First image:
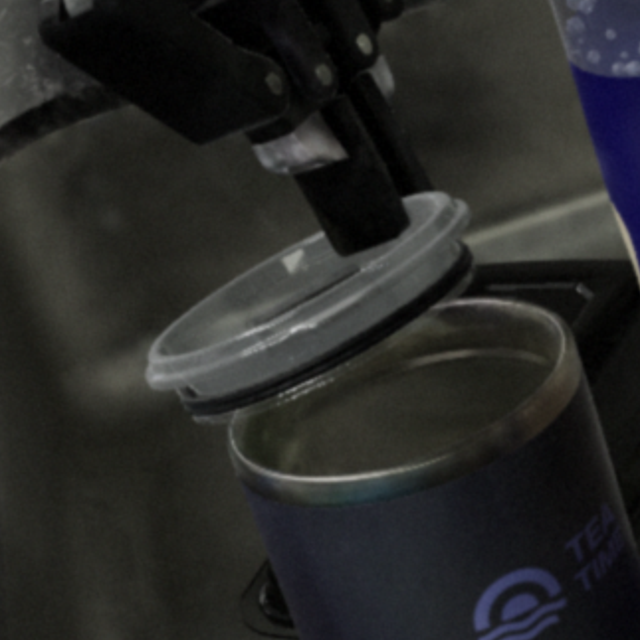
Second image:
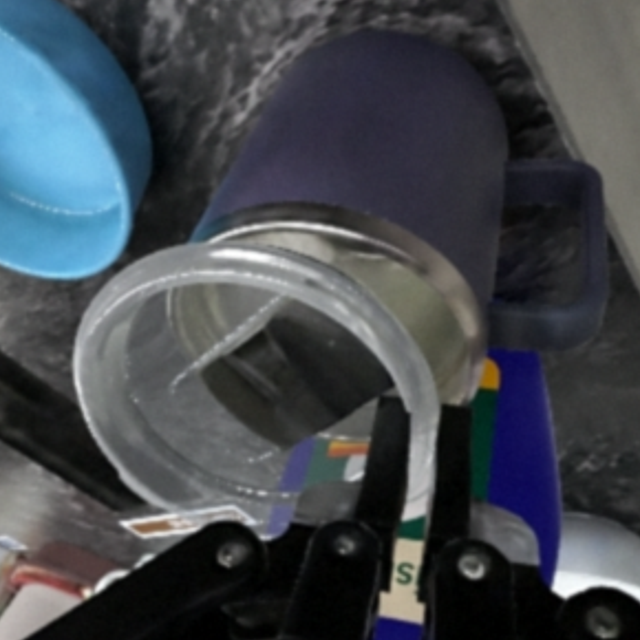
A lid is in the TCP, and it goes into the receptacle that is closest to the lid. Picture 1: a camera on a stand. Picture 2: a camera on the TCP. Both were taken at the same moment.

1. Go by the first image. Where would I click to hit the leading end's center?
(335, 342)
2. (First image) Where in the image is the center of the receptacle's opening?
(398, 384)
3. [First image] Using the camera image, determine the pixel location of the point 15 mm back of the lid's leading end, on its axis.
(305, 289)
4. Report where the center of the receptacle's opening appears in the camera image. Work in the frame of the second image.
(316, 355)
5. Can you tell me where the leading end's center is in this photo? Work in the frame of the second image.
(263, 382)
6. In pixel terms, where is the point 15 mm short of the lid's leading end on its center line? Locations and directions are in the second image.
(248, 419)
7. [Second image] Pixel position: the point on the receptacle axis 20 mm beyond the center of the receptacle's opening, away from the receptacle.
(297, 412)
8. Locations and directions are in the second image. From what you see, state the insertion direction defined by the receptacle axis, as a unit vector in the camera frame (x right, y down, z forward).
[0.27, -0.79, 0.56]
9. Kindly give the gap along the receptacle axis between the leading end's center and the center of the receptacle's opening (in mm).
17.5 mm
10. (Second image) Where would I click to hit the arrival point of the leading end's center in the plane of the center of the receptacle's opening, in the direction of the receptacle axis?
(282, 332)
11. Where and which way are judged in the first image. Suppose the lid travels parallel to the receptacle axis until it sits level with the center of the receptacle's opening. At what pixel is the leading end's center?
(356, 404)
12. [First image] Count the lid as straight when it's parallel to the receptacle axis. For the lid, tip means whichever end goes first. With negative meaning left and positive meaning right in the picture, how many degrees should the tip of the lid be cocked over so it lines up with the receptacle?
-10°
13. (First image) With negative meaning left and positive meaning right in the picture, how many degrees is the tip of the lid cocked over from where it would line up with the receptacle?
10°
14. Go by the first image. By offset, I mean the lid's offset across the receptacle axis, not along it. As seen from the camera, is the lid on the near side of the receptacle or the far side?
near
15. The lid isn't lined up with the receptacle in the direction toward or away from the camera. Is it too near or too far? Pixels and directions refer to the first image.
Too near
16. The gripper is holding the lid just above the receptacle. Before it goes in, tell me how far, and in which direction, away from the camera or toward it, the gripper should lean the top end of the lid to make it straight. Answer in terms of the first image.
13 degrees, toward the camera
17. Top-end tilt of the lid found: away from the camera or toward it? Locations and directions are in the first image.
The top end is tilted 13° away from the camera.
